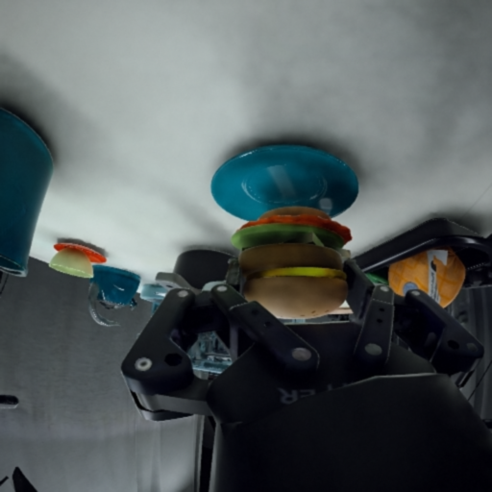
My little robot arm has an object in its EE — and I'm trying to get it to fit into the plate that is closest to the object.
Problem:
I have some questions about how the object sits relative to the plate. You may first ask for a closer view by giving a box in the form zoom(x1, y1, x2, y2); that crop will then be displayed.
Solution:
zoom(180, 110, 440, 370)
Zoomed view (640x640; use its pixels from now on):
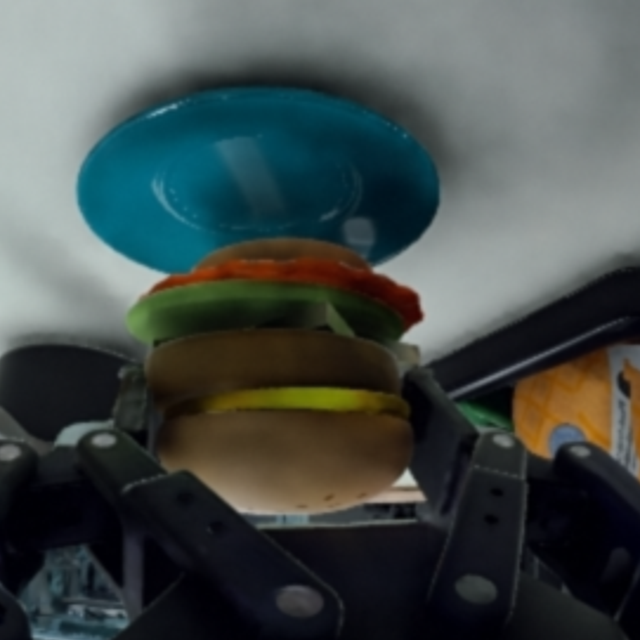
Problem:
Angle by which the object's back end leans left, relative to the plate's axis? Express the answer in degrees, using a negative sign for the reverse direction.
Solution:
-1
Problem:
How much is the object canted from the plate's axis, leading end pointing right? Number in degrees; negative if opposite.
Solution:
-1
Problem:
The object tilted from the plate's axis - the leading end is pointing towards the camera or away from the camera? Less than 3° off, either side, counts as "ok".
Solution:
towards
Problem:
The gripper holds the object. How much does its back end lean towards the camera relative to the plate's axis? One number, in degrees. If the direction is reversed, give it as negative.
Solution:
-4
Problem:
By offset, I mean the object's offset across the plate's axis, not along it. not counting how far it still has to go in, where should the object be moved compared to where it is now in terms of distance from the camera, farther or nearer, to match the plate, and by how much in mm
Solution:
nearer, 11.8 mm
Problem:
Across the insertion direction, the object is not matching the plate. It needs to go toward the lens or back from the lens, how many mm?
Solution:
Toward the lens, 11.8 mm.
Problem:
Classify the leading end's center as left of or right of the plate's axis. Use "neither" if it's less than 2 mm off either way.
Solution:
right
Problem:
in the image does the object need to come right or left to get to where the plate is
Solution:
left
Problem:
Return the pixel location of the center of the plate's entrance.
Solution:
(257, 214)
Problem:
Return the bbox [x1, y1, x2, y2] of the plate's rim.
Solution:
[85, 101, 430, 285]
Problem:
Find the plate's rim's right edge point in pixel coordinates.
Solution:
(426, 216)
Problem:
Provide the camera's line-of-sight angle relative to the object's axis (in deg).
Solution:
69°
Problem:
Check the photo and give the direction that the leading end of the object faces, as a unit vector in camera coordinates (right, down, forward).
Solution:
[0.04, -0.96, 0.26]
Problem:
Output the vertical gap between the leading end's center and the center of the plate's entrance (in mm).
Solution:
11.5 mm
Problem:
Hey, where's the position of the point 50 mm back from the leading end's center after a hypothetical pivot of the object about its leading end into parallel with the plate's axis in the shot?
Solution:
(281, 448)
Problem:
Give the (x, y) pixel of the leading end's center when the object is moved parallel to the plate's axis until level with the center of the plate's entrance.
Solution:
(281, 235)
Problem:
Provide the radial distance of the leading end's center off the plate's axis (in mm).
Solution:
13.5 mm
